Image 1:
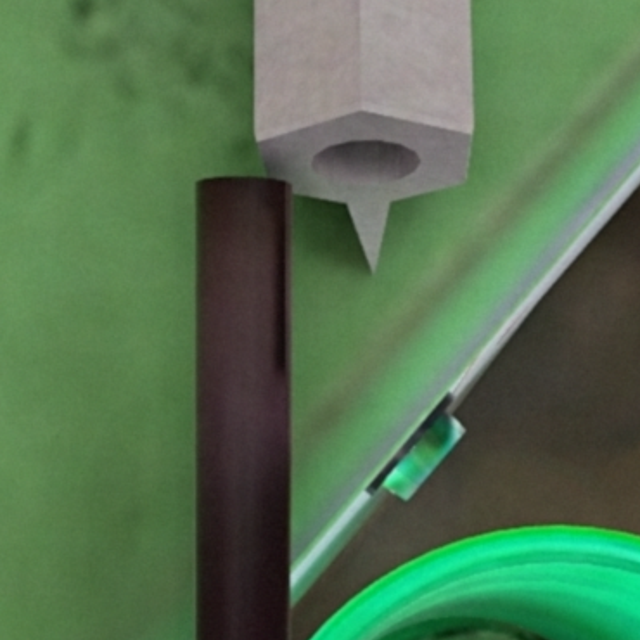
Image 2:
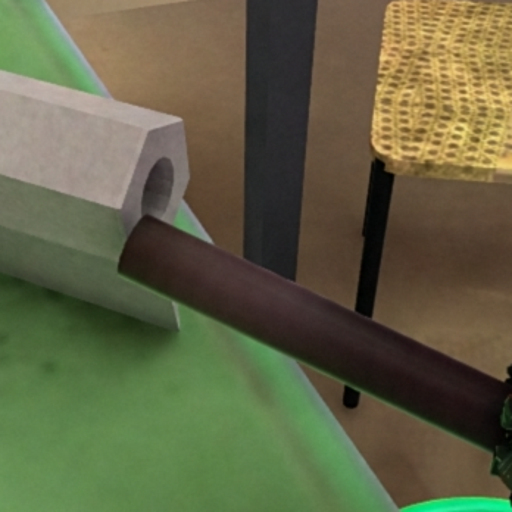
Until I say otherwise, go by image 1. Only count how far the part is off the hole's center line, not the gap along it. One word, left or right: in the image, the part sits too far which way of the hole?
left
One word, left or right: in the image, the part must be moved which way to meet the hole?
right
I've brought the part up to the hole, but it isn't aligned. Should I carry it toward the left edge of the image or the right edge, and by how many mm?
The right edge, 9.5 mm
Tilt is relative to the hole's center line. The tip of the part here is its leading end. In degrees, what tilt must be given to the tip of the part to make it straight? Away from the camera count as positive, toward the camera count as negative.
+12°
